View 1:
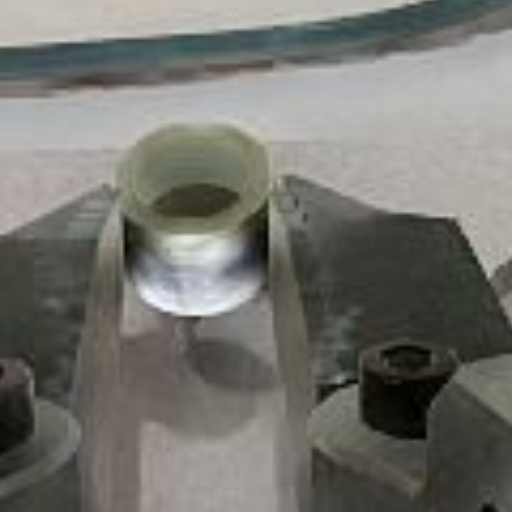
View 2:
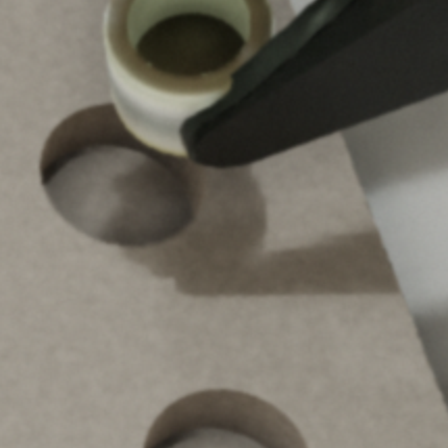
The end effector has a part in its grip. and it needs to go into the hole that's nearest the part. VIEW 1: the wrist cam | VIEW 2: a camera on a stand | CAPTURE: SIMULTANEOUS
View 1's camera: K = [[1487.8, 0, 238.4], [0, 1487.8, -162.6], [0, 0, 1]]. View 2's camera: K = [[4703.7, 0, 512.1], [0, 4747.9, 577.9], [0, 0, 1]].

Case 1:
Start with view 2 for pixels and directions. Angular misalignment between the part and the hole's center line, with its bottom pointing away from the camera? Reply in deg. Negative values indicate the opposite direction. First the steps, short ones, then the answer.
Bottom at (193, 96)
10 mm back along its center line: (189, 34)
If it were straight, that would be at (212, 32)
The difference has a component of 7.0 px nearer to the camera
At about 9.32 px/mm, that's 7.0 / 9.32 = 0.8 mm
Its top leans asin(0.8 / 10) = 5° that way, so its bottom points further from the camera
Answer: 5

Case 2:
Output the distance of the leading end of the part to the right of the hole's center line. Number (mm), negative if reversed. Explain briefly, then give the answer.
Bottom at (193, 96), hole at (123, 174)
Gap along the axis ≈ 16.3 mm
Pushed straight in, it lands at (164, 195)
Its miss has a component of 45.7 px to the right
Scale that way ≈ 10.87 px/mm
Offset = 45.7 / 10.87 = 4.2 mm
Answer: 4.2

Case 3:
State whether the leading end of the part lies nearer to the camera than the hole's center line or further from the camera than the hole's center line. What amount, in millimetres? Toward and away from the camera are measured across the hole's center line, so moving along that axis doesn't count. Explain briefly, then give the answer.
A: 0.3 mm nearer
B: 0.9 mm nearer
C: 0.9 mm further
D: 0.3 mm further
View 2: bottom at (193, 96), hole at (123, 174)
View 1: bottom at (201, 265), hole at (250, 322)
Let g be the gap along the axis, d the offset away from view 2's camera, and s the offset to the right in view 2
s ≈ 4.2 mm
In view 2 it looks 8.4 mm out along the axis: 0.56 g + 0.83 d - 0.01 s = 8.4
In view 1 it looks 5.9 mm out along the axis: 0.49 g - 0.59 d - 0.64 s = 5.9
Solving: g = 16.4 mm, d = -0.9 mm
Answer: B

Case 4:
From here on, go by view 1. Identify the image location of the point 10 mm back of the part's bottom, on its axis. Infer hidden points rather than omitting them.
(193, 187)

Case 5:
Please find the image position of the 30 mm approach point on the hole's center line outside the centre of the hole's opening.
(218, 151)

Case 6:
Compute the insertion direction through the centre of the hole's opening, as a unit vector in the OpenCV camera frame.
[0.10, 0.73, 0.68]

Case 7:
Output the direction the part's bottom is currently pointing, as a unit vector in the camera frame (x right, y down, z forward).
[0.06, 0.85, 0.52]

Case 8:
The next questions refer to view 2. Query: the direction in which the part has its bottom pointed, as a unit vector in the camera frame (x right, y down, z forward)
[-0.02, 0.45, 0.89]

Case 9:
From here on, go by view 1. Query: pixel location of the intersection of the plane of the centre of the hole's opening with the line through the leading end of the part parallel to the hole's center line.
(220, 350)
